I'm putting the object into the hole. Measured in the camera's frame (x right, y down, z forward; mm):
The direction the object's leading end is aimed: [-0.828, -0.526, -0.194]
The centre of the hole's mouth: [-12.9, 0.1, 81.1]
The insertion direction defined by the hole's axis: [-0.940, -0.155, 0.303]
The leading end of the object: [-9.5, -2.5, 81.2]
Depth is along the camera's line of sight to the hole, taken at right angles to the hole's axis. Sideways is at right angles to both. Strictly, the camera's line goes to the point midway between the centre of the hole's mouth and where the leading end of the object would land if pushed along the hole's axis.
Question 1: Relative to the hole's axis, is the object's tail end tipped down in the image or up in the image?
down
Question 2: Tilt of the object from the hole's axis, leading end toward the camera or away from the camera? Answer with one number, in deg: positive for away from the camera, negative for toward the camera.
-30
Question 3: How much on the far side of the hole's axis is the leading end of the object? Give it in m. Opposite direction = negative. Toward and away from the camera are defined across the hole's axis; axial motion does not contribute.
0.001
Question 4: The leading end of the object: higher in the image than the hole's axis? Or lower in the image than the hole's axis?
higher
